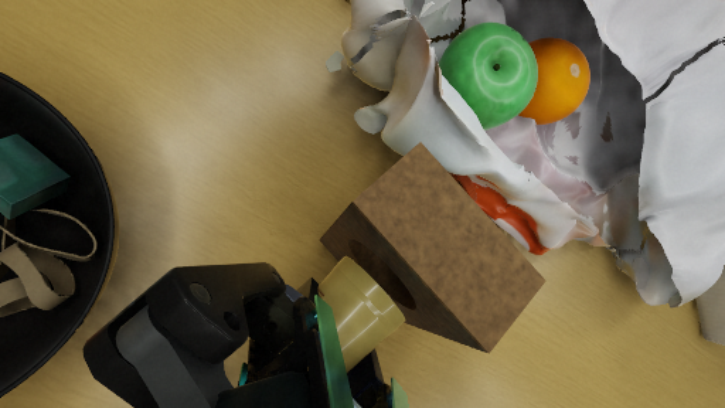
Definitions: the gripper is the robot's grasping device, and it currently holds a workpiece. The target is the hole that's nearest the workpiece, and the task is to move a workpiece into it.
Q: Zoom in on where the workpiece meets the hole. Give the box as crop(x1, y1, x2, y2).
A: crop(300, 180, 460, 340)
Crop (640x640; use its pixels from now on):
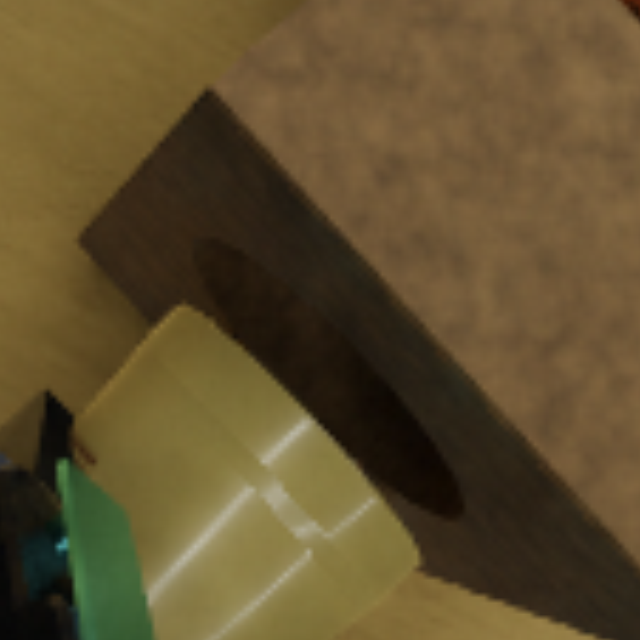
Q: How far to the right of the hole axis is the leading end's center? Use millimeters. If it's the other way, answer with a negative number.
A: +3
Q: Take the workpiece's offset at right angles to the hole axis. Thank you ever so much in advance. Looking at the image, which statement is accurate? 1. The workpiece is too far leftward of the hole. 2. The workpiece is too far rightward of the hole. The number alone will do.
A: 2
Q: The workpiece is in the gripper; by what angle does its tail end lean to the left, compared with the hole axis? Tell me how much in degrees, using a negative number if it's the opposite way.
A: 0
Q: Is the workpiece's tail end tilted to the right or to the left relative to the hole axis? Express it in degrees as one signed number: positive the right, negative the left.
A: 0
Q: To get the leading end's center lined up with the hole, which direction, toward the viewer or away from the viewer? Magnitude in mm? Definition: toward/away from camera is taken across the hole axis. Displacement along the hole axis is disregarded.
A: Hard to tell from this view: somewhere between 8 mm toward and 8 mm away. I'd look again from closer, or from another side.
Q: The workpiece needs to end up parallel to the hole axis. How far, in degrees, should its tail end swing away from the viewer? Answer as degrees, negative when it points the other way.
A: -3
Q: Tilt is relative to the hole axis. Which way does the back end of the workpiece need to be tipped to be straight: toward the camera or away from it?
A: The back end needs to be tipped toward the camera.
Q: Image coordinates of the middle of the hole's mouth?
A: (320, 378)
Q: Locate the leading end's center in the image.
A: (296, 431)
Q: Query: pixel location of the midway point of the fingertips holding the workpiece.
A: (113, 568)
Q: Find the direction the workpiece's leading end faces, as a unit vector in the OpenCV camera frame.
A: [0.72, -0.65, 0.24]
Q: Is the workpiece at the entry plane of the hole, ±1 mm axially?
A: no
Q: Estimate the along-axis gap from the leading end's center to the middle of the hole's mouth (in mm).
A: 8 mm
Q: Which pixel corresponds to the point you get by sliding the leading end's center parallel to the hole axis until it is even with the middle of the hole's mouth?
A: (338, 388)
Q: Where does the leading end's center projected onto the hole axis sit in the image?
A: (278, 420)
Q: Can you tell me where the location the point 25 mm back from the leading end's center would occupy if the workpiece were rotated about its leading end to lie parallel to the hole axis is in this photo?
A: (155, 572)
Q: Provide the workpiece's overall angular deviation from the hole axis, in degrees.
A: 3°
